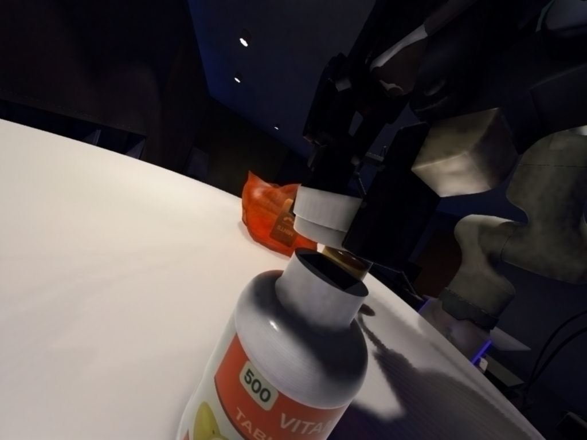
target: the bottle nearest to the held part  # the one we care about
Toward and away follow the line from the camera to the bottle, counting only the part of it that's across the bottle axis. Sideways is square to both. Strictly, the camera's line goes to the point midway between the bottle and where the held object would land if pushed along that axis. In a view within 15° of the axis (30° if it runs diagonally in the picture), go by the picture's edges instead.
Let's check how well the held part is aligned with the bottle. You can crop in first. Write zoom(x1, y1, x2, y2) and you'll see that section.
zoom(260, 180, 410, 330)
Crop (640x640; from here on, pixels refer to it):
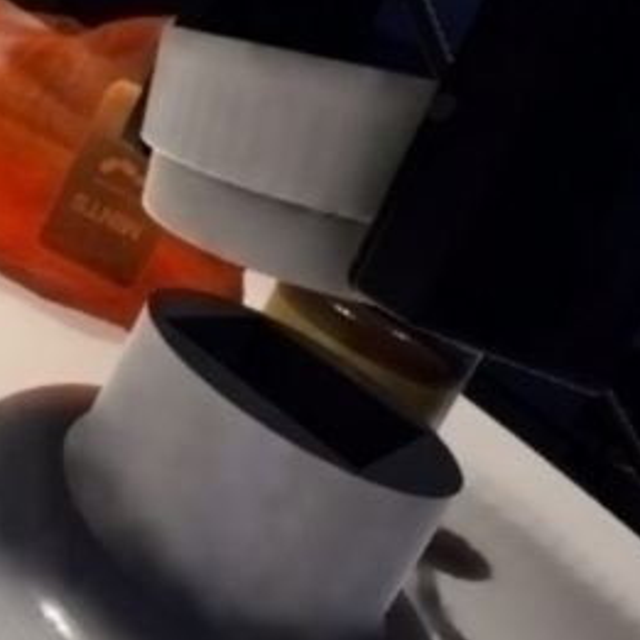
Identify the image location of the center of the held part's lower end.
(321, 235)
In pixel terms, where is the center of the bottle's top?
(299, 376)
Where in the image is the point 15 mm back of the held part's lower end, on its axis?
(361, 87)
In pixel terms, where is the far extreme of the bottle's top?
(314, 339)
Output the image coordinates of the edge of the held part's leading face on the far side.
(338, 205)
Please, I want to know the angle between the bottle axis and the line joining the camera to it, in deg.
74 deg
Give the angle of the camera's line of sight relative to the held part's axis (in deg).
77 deg
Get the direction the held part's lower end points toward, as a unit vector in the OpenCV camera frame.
[-0.20, 0.96, 0.20]
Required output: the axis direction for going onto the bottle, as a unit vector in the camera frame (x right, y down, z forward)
[-0.44, 0.89, 0.14]
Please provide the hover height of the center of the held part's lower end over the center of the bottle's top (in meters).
0.012 m
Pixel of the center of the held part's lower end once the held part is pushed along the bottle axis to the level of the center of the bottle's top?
(264, 341)
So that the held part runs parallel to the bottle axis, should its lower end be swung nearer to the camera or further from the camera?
Nearer
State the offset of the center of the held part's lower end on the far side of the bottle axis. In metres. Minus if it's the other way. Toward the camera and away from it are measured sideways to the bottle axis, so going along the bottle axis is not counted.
0.004
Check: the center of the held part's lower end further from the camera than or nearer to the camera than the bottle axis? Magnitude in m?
Further, 0.004 m
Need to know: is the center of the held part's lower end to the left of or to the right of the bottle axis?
Left
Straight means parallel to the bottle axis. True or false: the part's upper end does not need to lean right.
false
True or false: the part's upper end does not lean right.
true
